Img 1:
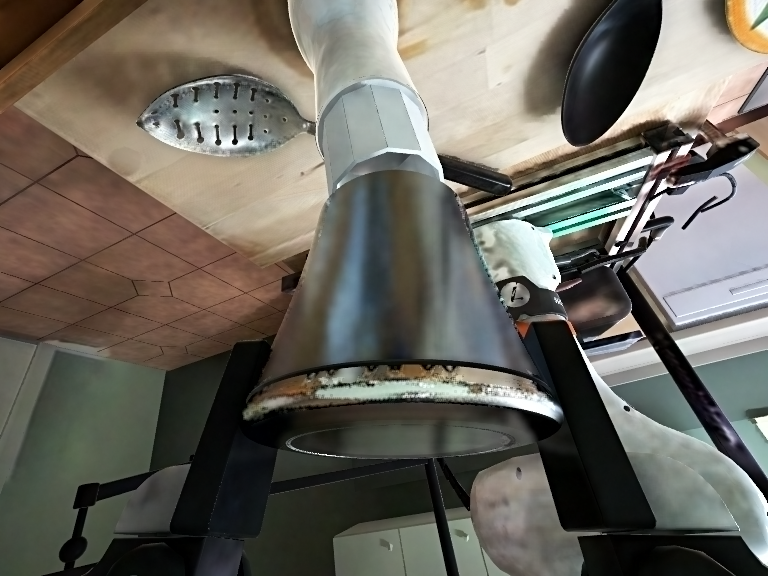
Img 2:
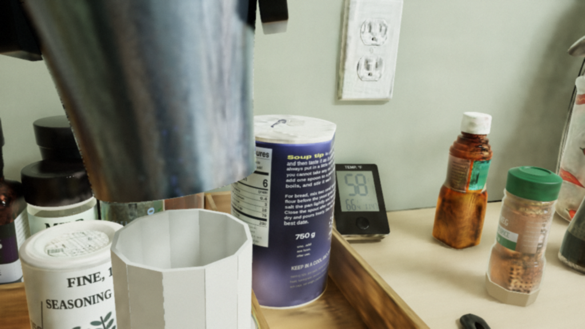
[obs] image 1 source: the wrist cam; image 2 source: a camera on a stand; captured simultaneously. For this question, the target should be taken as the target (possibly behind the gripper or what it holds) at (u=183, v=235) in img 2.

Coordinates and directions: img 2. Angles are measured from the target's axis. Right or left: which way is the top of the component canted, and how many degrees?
Left, 8 degrees

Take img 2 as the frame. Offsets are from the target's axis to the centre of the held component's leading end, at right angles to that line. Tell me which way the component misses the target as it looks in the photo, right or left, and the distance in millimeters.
Left, 1.1 millimeters

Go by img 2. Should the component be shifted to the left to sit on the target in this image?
No

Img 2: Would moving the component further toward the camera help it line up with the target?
Yes

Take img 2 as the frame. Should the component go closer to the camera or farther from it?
Closer

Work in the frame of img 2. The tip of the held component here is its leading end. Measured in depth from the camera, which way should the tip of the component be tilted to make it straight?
Away from the camera

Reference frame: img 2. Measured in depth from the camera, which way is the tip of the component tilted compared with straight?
Toward the camera
